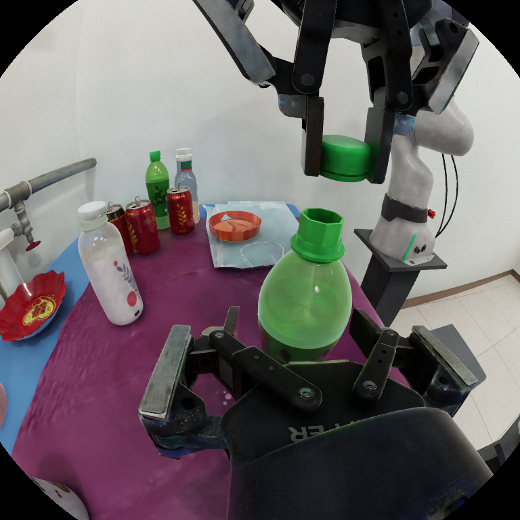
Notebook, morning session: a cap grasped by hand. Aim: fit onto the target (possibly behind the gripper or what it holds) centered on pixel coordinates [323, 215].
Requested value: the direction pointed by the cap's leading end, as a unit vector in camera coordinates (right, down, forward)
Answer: [0.06, 0.68, 0.73]
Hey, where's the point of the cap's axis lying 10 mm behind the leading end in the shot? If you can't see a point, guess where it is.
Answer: (341, 152)
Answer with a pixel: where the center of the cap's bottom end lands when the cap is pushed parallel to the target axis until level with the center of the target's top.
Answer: (332, 212)
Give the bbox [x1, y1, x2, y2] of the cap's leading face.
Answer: [312, 159, 366, 182]
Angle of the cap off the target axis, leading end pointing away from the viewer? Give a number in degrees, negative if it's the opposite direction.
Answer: +14.3
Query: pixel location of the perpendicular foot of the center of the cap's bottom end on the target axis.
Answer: (330, 170)
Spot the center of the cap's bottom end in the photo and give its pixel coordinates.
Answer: (339, 169)
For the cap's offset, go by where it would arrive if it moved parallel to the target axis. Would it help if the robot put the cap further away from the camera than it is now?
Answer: No
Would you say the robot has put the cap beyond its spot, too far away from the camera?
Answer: Yes
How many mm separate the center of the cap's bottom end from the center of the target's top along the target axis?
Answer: 24.7 mm
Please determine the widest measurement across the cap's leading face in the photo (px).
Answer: 55
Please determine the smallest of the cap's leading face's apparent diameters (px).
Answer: 20
